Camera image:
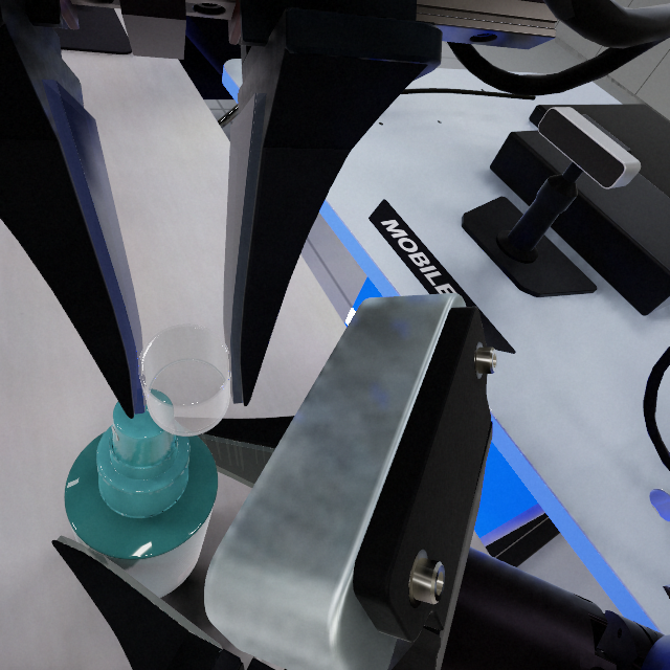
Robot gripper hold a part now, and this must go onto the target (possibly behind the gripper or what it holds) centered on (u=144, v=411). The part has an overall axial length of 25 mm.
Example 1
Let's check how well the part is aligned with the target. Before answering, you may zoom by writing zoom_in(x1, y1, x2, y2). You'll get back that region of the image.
zoom_in(70, 250, 320, 500)
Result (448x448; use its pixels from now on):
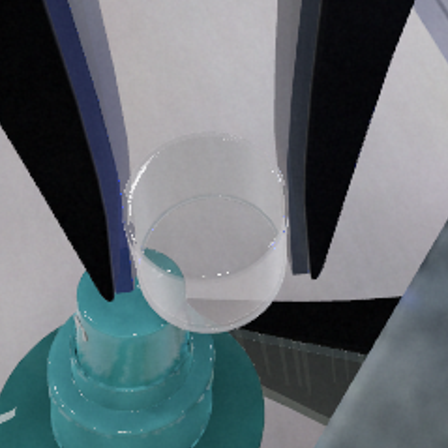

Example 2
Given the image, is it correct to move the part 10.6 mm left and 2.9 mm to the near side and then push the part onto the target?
No. Tilt the part's rear end 5° right and 15° to the far side, pivoting on its lower end. Then make that move, and slide it straight on.
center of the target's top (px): (132, 289)
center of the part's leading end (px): (213, 262)
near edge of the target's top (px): (127, 336)
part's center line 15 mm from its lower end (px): (209, 229)
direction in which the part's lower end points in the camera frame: [-0.24, 0.39, 0.89]
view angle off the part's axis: 16°
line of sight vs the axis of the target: 29°
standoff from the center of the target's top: 3.1 mm
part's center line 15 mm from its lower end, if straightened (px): (221, 203)
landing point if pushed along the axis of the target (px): (211, 273)
